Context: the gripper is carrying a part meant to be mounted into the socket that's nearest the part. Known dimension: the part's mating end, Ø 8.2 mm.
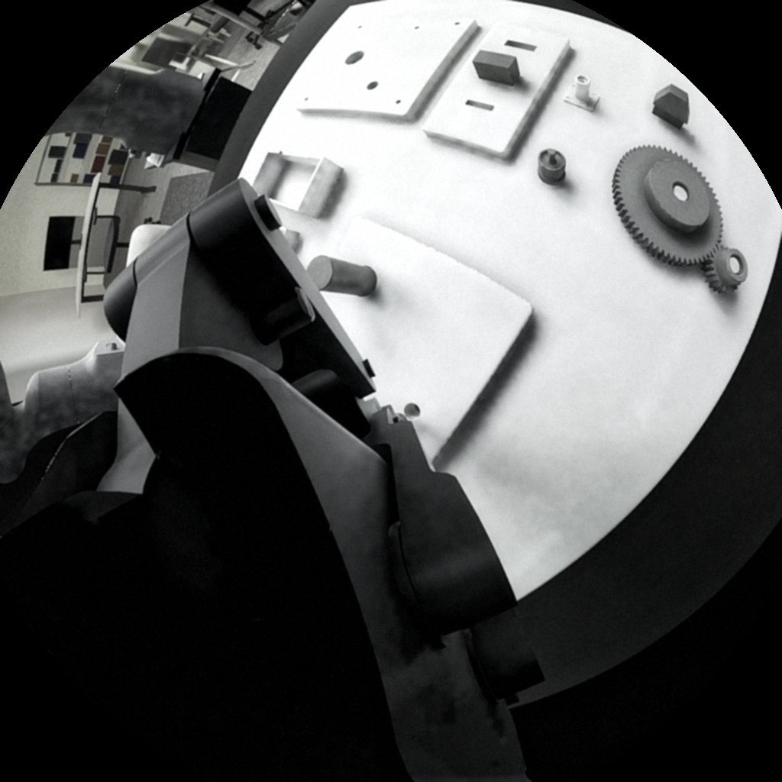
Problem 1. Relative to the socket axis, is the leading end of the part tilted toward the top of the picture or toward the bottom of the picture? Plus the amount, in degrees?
Unclear from this view: somewhere between 11 degrees up and 20 degrees down. A closer look or another angle would help.

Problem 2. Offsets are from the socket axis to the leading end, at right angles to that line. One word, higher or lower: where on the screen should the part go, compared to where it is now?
higher

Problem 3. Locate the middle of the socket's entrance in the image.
[412, 411]

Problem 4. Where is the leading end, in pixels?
[399, 420]

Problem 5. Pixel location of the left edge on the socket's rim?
[403, 410]

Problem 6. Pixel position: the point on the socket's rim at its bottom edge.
[411, 420]

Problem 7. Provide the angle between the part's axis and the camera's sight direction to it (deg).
27 degrees

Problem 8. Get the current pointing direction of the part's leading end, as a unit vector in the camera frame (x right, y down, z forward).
[0.30, -0.27, 0.92]

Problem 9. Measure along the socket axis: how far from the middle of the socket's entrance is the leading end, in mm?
8.8 mm

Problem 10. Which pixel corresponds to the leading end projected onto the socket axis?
[404, 416]

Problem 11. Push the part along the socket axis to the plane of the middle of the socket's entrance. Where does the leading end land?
[407, 415]
